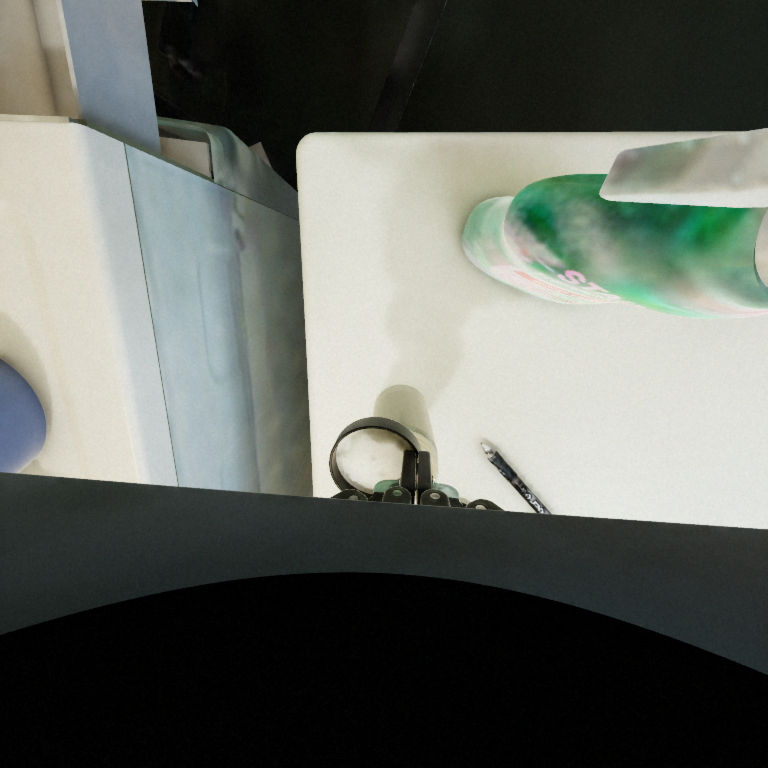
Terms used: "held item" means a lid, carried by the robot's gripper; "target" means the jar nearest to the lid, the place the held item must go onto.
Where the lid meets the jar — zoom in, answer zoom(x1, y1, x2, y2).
zoom(240, 320, 460, 540)
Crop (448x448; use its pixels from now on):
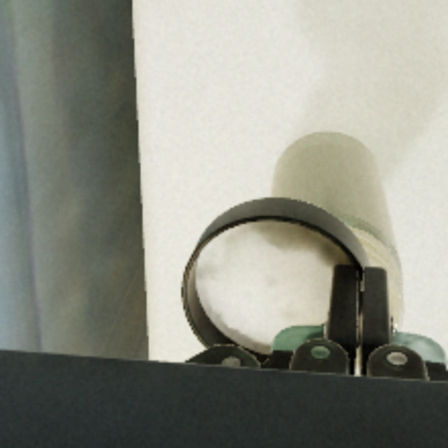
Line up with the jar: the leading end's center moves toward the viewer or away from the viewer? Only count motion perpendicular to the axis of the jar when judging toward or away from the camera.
Away
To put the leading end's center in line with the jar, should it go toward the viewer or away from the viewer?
Away
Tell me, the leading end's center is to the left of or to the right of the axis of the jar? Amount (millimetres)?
Left, 15 mm
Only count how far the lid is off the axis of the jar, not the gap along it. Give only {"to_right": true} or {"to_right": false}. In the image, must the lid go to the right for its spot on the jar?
{"to_right": true}
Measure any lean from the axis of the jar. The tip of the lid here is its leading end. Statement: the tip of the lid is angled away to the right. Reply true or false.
true
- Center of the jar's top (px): [331, 313]
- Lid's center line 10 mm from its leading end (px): [276, 296]
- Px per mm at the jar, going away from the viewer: 2.9
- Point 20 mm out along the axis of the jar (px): [332, 353]
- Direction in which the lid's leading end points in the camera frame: [0.11, -0.31, 0.94]
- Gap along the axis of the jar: 8 mm
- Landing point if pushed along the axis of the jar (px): [282, 265]
